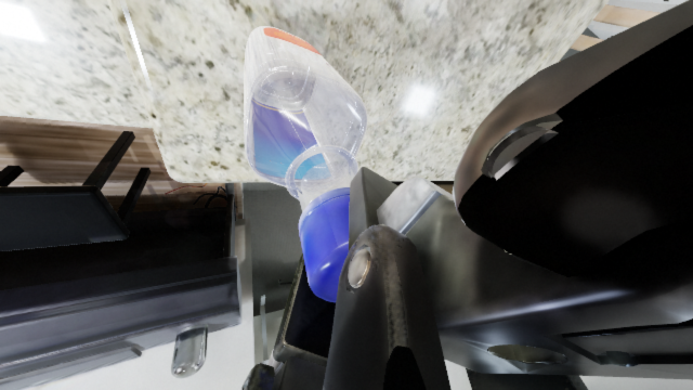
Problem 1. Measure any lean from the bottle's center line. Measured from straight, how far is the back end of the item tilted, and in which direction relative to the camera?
10.1°, toward the camera

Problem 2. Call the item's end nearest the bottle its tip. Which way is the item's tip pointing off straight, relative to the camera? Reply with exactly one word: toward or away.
away
